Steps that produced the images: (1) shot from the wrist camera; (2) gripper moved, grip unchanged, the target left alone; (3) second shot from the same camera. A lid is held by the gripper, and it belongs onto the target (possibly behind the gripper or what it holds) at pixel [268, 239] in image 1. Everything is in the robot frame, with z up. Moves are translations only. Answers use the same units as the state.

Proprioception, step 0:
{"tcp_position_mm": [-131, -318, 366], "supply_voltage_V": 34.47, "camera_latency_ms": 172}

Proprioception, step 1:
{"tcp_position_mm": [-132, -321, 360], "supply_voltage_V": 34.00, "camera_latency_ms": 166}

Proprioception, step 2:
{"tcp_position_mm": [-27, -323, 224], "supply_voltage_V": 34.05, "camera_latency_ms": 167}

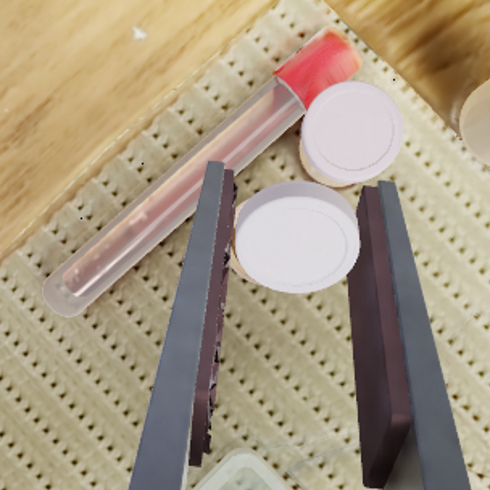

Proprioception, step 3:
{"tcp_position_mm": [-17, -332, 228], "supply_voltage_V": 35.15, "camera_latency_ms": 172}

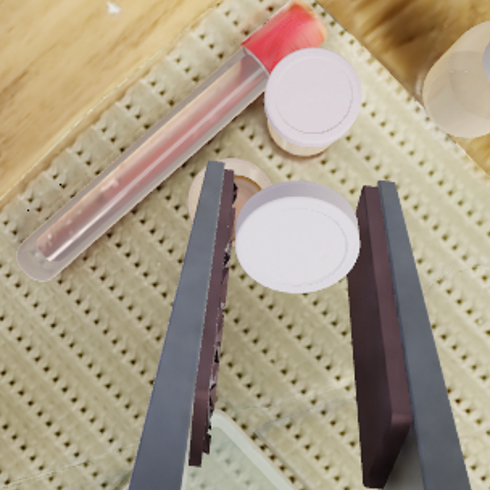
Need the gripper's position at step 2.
[-27, -323, 224]
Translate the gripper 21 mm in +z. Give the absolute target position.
[-17, -332, 249]
